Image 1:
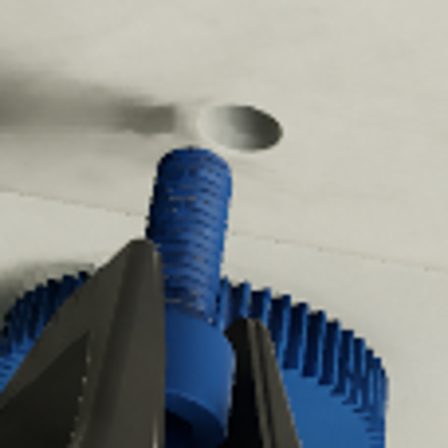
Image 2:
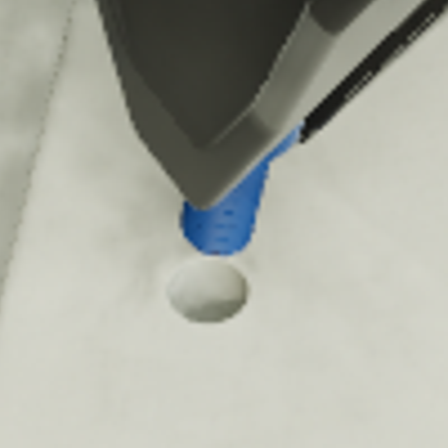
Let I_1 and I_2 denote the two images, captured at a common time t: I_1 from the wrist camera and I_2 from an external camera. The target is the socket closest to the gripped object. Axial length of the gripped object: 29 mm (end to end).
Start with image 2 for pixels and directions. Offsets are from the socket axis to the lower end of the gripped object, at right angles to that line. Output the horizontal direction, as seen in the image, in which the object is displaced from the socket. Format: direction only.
right
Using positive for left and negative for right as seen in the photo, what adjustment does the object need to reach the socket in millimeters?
+1 mm
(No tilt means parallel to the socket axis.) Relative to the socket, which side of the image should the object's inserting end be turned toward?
Right
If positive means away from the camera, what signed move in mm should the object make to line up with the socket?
-4 mm
